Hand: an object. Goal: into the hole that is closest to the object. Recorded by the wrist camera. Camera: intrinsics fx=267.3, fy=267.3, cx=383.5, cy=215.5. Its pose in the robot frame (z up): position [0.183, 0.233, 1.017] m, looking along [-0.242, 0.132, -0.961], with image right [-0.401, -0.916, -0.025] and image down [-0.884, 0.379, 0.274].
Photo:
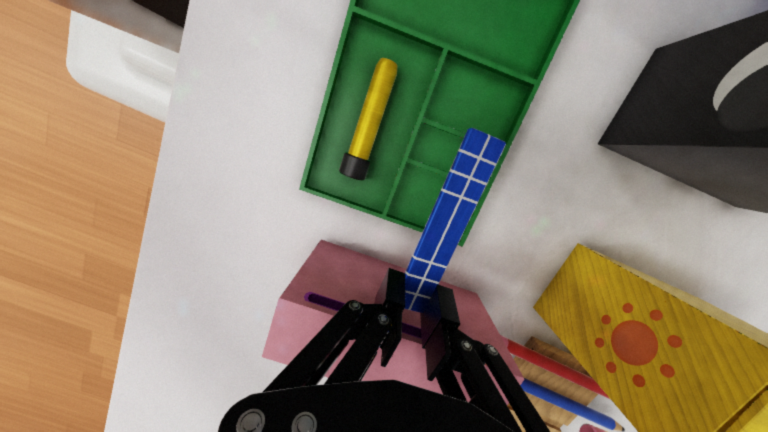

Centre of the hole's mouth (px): (406, 328)
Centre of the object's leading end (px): (407, 308)
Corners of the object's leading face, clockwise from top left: (390, 302), (422, 310), (424, 315), (392, 306)
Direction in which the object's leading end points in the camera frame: [-0.35, 0.90, 0.25]
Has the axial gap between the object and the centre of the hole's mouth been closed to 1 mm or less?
No
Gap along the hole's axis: 0.011 m
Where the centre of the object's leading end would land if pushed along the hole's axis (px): (399, 327)
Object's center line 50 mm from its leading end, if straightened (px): (453, 207)
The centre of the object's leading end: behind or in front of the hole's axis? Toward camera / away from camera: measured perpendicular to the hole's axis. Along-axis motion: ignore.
In front
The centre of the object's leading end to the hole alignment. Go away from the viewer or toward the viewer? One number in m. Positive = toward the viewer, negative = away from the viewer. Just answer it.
-0.002
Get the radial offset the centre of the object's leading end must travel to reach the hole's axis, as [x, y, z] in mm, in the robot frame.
[-2.5, -2.7, -1.0]
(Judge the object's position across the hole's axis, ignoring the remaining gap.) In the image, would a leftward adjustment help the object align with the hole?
No
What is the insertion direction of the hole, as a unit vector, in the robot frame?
[-0.72, 0.69, 0.00]
